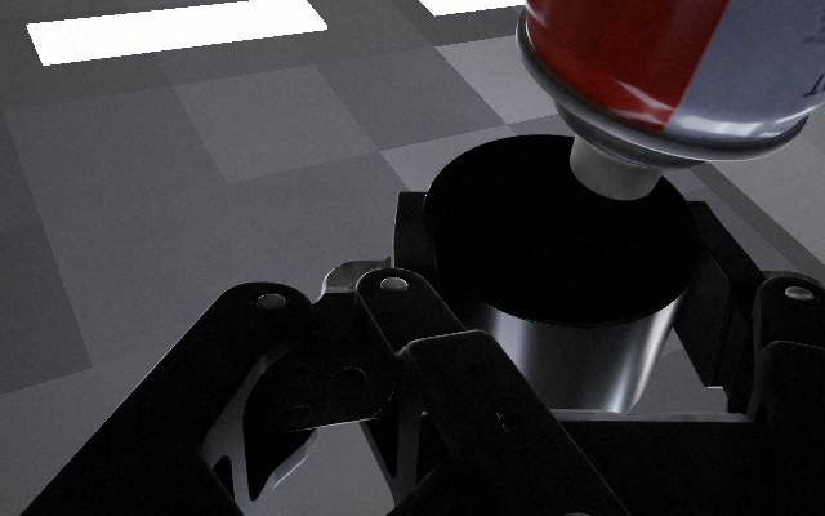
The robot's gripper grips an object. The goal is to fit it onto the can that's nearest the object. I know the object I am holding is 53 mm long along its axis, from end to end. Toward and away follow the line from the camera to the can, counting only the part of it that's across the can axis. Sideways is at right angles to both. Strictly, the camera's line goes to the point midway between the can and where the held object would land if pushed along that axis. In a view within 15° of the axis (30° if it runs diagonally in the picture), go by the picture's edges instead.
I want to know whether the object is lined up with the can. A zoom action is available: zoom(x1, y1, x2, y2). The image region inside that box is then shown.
zoom(280, 10, 760, 490)
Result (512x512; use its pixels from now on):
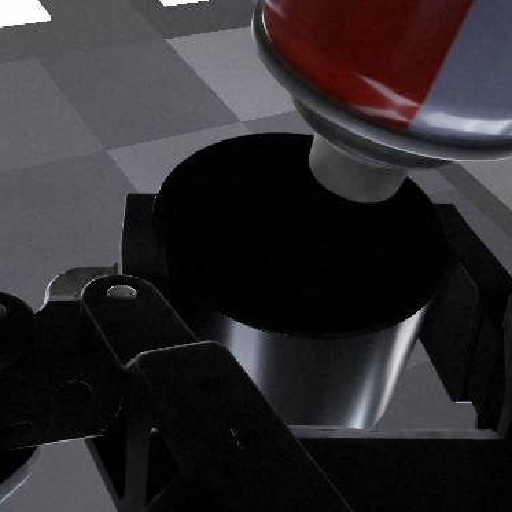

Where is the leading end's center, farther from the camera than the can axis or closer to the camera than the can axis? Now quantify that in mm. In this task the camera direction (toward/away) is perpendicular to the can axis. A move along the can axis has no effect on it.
Closer, 9 mm

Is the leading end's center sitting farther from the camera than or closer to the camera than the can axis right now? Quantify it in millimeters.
Closer, 9 mm

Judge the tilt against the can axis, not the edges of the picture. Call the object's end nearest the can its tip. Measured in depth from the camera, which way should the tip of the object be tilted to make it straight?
Away from the camera

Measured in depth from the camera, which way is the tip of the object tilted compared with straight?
Toward the camera
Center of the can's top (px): (352, 174)
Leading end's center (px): (299, 222)
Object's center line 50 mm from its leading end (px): (263, 387)
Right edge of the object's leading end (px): (447, 267)
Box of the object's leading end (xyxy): [152, 131, 449, 337]
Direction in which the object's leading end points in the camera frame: [0.03, -0.69, -0.72]
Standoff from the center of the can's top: 7 mm
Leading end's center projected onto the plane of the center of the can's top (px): (311, 191)
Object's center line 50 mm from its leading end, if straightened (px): (230, 388)
